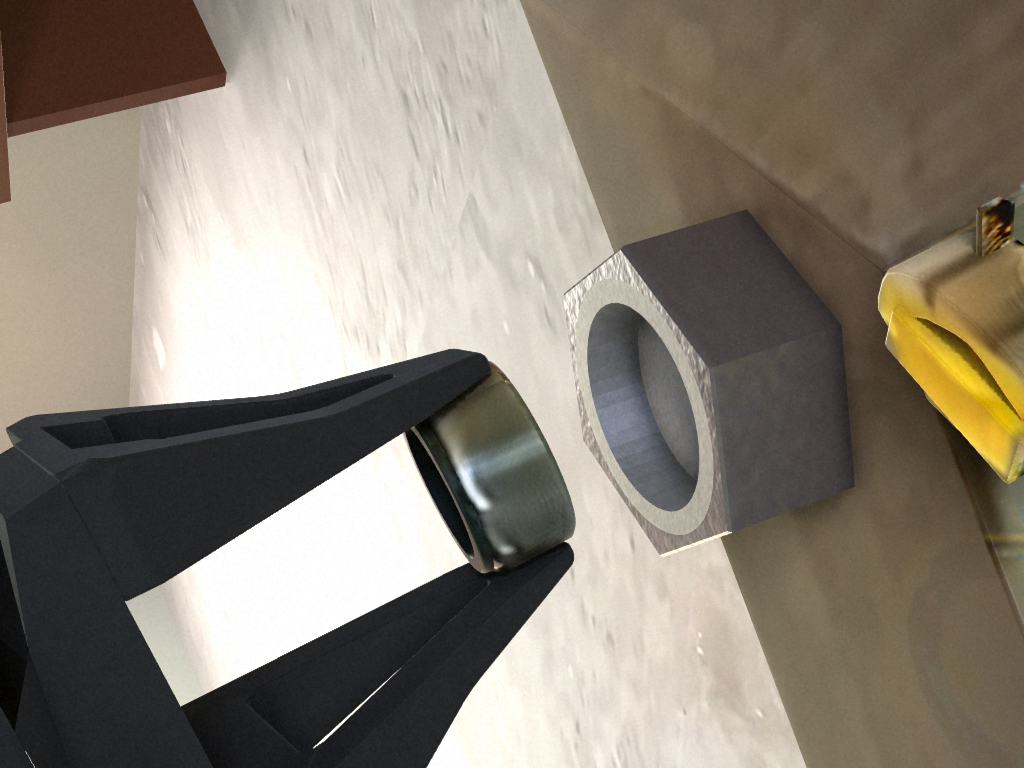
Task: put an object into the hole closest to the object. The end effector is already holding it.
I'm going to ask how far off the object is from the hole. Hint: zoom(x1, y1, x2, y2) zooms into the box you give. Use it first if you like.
zoom(370, 160, 830, 620)
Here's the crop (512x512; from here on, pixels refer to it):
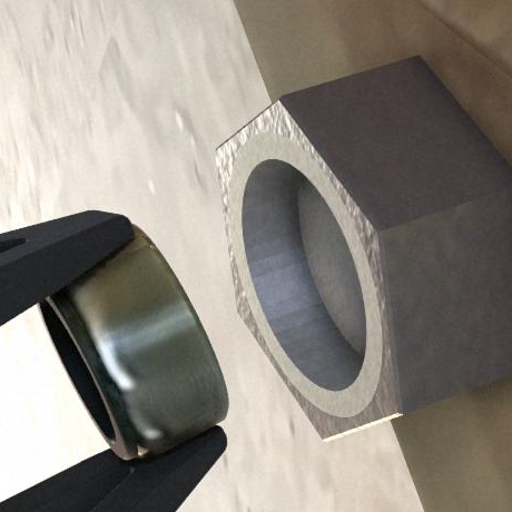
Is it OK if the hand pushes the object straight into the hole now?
No. Tilt the object's rear end 9 deg toward the top of the picture and 11 deg to the near side, pivoting on its leading end. Shift the object 11 mm to the near side. Then guide it straight in.
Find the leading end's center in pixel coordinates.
(177, 318)
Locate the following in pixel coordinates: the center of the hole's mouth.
(301, 275)
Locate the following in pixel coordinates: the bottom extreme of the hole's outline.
(340, 390)
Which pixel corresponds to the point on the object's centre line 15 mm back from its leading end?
(93, 361)
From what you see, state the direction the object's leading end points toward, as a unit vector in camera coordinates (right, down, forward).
[0.88, -0.44, 0.18]
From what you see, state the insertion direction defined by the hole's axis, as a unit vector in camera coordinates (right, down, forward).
[0.89, -0.28, 0.37]
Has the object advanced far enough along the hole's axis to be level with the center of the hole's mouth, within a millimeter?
no
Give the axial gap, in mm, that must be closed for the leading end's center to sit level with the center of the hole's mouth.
18 mm
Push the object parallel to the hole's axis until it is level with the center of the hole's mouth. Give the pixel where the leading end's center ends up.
(274, 285)
